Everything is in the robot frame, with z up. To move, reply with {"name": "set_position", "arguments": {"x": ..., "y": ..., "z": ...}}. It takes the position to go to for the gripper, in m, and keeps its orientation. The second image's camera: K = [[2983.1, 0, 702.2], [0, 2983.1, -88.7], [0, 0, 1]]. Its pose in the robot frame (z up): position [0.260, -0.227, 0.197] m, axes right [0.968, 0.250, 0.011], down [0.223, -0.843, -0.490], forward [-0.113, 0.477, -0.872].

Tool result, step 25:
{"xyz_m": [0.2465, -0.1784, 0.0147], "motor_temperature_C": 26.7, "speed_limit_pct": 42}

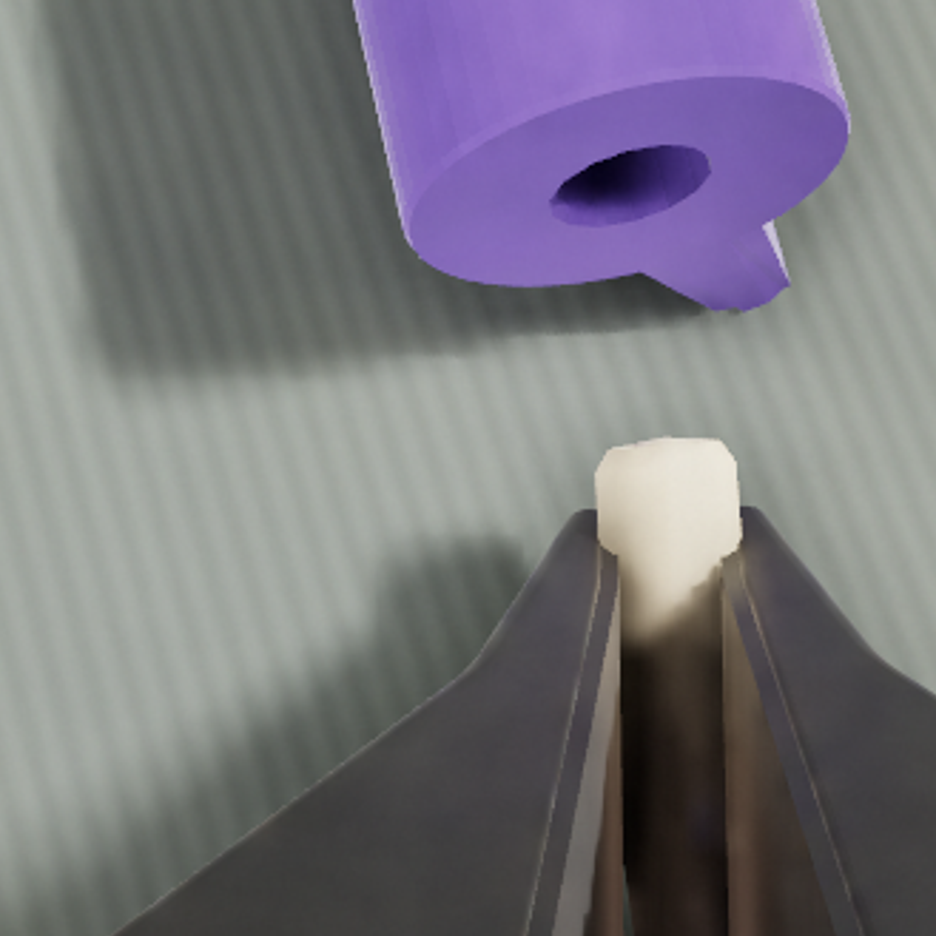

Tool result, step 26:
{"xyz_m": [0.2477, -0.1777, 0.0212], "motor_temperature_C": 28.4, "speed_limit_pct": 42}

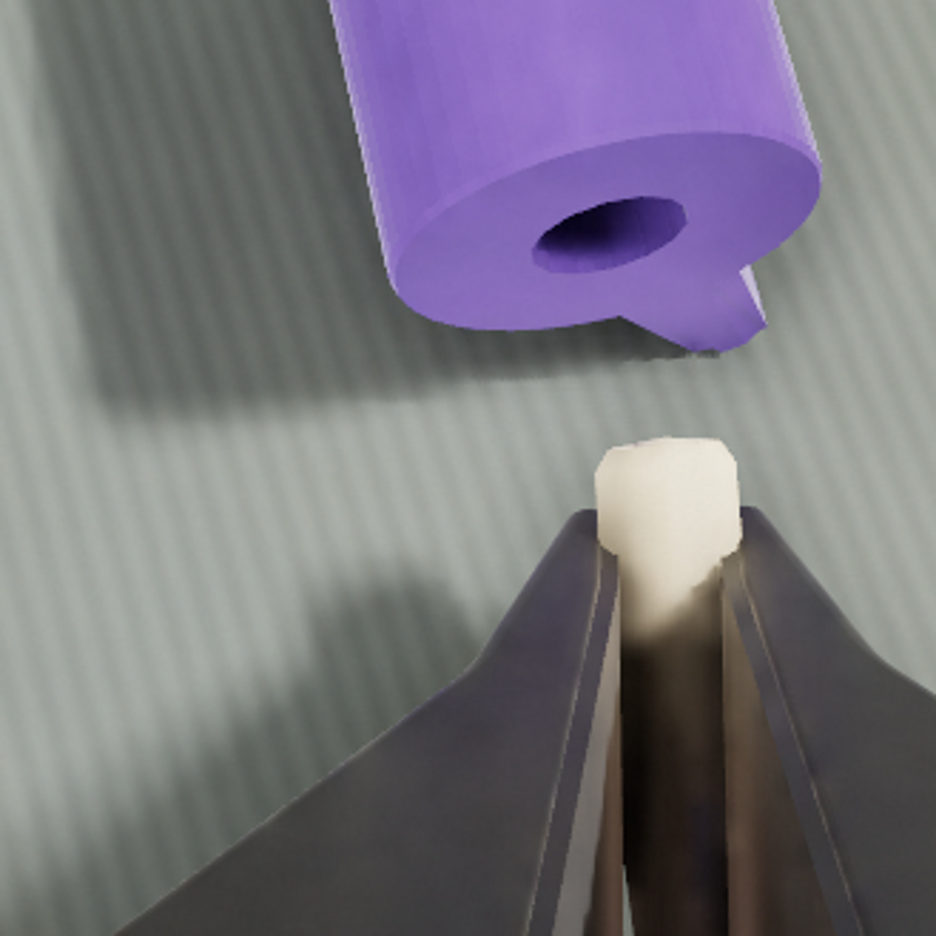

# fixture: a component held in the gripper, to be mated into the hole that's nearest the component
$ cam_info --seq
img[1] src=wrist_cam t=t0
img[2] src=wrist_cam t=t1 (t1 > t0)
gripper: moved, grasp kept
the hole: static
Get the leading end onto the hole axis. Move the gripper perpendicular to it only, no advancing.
{"name": "set_position", "arguments": {"x": 0.2476, "y": -0.1778, "z": 0.0207}}
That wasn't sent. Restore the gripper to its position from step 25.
{"name": "set_position", "arguments": {"x": 0.2465, "y": -0.1784, "z": 0.0147}}
